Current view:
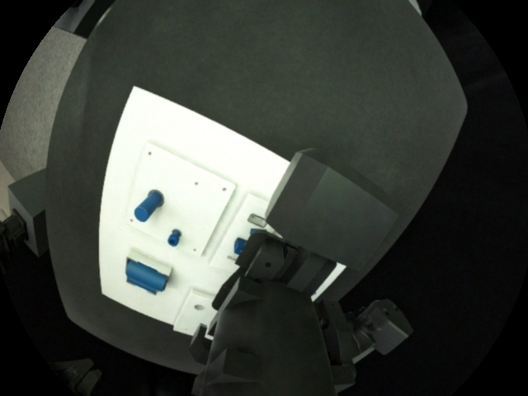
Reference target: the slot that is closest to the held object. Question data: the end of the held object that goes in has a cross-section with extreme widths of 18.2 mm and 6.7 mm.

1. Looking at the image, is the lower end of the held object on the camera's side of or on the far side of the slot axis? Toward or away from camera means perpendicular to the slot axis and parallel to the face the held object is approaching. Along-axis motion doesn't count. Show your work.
Leading end at (258, 231), slot at (258, 220)
Gap along the axis ≈ 13.6 mm
Pushed straight in, it lands at (256, 225)
Its miss has a component of 3.9 px away from the camera
Scale that way ≈ 0.74 px/mm
Offset = 3.9 / 0.74 = 5.3 mm
Answer: Far side
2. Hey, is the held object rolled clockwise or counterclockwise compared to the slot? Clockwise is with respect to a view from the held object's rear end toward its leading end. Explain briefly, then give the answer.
Across its leading end, its midline runs from (250, 230) to (265, 231)
Matched to the slot, that would run from (250, 228) to (264, 233)
So it's rolled about 16° counterclockwise
Answer: Counterclockwise
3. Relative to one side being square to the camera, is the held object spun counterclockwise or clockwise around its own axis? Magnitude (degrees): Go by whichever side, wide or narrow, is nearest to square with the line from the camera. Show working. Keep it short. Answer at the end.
Across its leading end, its midline runs from (250, 230) to (265, 231)
Square to the camera, that would run from (250, 234) to (265, 227)
So it's rolled about 33° clockwise
Answer: 33° clockwise
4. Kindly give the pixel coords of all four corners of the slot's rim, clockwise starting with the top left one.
(252, 214), (266, 221), (263, 226), (249, 220)
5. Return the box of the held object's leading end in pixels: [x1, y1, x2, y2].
[249, 228, 266, 234]
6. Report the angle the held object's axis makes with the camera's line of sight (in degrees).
36
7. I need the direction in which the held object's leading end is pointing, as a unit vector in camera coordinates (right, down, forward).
[-0.27, -0.38, 0.88]
